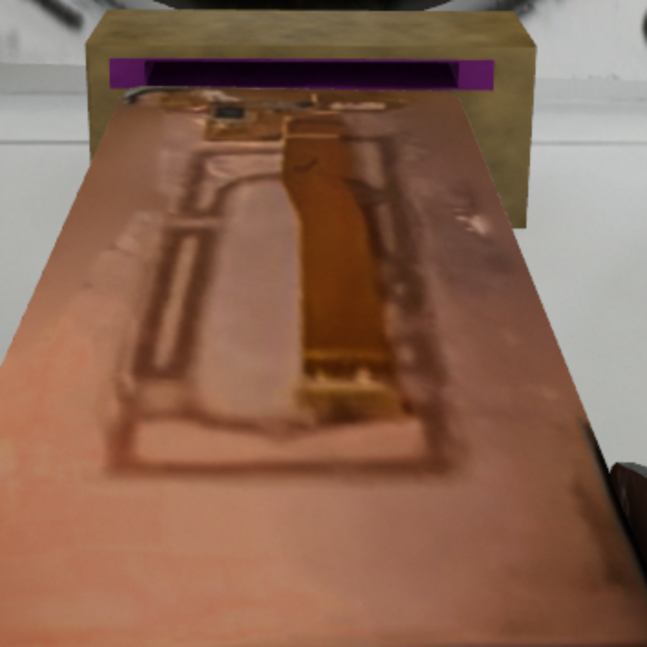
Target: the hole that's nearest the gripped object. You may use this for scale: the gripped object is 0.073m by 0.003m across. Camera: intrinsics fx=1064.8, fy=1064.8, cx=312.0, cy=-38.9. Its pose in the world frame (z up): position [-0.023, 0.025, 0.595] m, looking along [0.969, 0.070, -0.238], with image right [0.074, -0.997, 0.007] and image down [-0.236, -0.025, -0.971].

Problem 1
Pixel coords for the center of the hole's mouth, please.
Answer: (301, 74)

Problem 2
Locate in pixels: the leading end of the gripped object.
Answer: (291, 94)

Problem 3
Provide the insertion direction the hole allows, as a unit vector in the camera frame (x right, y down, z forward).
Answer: [-0.01, -0.24, 0.97]

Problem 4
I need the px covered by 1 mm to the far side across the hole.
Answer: 3.9

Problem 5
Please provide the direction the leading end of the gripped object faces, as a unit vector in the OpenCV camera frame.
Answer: [-0.01, -0.24, 0.97]

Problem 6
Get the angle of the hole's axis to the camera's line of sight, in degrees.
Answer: 20 deg

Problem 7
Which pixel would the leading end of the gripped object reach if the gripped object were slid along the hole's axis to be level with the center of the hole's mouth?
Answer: (292, 57)

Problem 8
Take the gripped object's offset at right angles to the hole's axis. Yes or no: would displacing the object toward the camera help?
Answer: No

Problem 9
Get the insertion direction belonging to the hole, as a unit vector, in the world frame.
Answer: [1.00, 0.08, 0.00]

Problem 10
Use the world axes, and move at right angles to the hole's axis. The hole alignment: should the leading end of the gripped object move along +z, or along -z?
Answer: -z

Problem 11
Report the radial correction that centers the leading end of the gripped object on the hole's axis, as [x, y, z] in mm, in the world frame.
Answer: [0.2, -2.2, -4.4]

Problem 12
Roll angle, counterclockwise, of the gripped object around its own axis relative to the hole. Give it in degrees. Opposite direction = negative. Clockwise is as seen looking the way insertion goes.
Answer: -1

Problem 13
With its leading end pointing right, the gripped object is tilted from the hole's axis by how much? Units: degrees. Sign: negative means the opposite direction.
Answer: 0

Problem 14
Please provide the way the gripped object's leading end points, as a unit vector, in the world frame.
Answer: [1.00, 0.09, 0.01]
